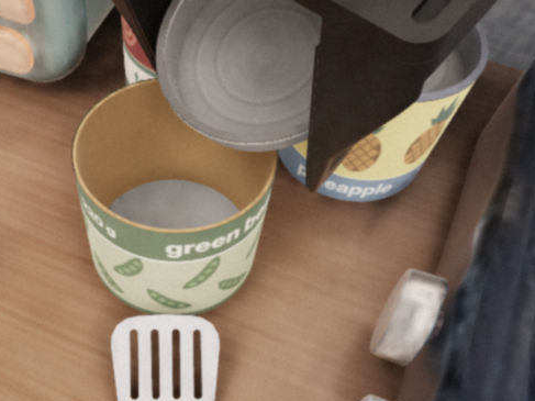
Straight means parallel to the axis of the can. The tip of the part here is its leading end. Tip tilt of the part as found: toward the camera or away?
As found, the tip is tilted 20° away from the camera.
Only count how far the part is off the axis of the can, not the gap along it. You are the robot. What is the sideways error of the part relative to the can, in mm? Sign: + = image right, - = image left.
+24.6 mm
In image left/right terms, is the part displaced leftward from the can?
No
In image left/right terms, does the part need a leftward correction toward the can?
Yes
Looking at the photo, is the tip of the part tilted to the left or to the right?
To the right.
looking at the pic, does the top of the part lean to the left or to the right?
left
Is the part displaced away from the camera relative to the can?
Yes
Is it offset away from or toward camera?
Away
